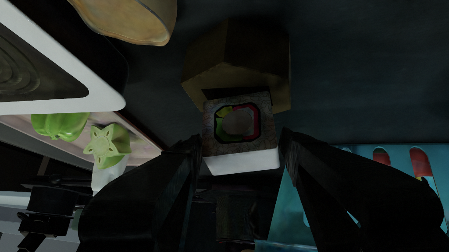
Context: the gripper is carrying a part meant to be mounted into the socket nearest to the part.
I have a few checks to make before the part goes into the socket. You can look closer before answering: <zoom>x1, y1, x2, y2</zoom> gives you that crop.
<zoom>200, 60, 330, 190</zoom>
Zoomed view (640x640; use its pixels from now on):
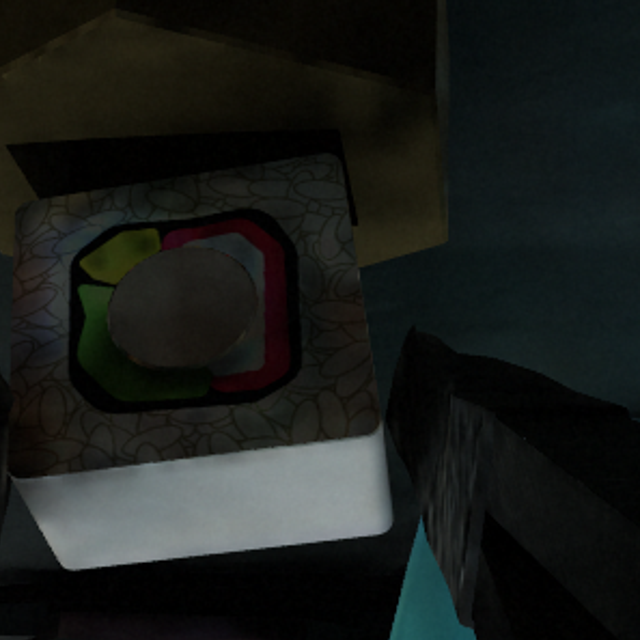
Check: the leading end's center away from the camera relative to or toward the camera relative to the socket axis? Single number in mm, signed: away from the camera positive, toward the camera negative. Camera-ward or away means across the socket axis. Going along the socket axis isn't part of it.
+0.2
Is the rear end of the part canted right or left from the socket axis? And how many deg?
Right, 7°
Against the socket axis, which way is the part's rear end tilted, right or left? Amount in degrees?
Right, 7°
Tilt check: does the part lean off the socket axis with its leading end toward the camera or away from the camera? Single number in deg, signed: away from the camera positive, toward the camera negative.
+13
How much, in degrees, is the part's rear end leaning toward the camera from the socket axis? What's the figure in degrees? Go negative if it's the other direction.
+13
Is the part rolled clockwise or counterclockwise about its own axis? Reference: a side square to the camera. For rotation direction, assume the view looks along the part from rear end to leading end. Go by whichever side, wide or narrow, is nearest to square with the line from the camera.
Counterclockwise
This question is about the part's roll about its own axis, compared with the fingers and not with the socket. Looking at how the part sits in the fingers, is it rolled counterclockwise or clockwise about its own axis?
Counterclockwise
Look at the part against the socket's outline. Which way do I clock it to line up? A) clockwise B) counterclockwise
B
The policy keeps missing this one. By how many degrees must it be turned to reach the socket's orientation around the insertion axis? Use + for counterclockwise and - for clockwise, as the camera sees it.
2°
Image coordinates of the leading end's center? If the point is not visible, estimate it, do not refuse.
(190, 235)
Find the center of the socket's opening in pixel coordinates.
(186, 186)
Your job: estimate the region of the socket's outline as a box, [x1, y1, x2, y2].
[3, 126, 359, 235]
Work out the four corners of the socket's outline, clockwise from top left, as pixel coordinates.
(3, 142), (338, 126), (359, 226), (61, 235)
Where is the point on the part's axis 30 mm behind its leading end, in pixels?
(204, 455)
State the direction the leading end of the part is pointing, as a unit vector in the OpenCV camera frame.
[-0.02, -0.81, 0.59]
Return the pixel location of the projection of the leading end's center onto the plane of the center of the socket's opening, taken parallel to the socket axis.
(194, 187)
